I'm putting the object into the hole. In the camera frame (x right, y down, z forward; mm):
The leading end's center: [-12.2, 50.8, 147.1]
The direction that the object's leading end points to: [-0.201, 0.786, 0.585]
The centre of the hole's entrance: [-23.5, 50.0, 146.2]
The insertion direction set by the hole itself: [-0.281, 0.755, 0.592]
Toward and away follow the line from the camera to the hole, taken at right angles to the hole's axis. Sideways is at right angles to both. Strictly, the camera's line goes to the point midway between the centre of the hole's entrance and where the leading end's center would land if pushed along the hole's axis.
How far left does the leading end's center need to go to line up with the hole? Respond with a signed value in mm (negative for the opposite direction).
10.9
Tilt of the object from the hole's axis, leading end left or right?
Right
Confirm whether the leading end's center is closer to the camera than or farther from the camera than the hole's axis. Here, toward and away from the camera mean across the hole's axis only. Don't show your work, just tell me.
Farther
